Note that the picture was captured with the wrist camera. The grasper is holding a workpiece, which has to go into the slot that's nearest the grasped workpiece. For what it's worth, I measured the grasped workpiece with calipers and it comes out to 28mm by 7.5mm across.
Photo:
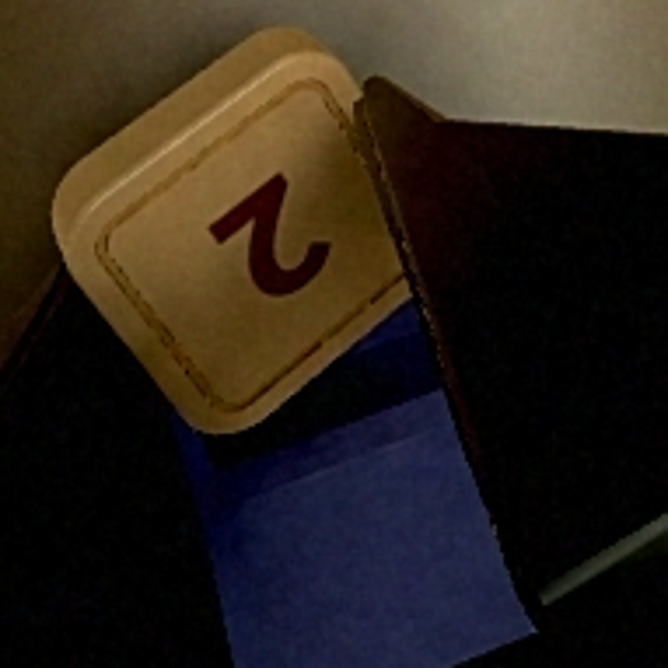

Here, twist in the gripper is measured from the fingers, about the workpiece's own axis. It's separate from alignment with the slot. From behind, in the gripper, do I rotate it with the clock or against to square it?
with
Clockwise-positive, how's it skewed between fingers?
-13°
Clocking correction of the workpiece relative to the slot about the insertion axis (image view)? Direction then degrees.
CW 13 deg
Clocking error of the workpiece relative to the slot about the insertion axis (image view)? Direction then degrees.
CCW 13 deg
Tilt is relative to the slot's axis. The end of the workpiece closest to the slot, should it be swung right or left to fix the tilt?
It should be swung left.
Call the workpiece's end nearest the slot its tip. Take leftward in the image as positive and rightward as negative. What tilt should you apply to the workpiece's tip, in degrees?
14°
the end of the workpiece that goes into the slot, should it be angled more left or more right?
left
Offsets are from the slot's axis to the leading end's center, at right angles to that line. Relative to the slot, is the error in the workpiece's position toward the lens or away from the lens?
Toward the lens
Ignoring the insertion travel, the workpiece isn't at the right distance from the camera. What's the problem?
It's too close to the camera.
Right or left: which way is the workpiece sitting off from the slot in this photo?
right
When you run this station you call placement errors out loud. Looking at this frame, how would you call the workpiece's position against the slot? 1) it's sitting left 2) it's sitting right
2
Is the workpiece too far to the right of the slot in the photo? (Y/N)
Y
